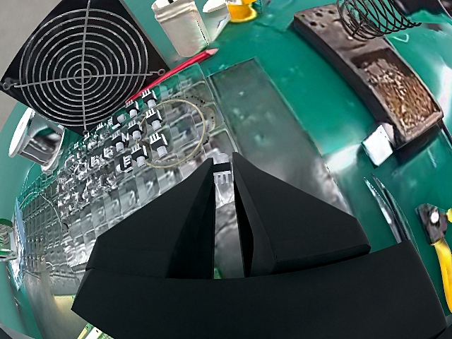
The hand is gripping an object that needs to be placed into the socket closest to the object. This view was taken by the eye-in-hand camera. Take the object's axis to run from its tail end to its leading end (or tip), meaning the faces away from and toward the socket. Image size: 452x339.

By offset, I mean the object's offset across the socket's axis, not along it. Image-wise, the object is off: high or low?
High
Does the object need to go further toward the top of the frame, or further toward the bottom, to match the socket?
Further toward the bottom
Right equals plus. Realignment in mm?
1 mm
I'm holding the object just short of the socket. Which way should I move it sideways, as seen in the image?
Right.
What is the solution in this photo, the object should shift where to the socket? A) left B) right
B
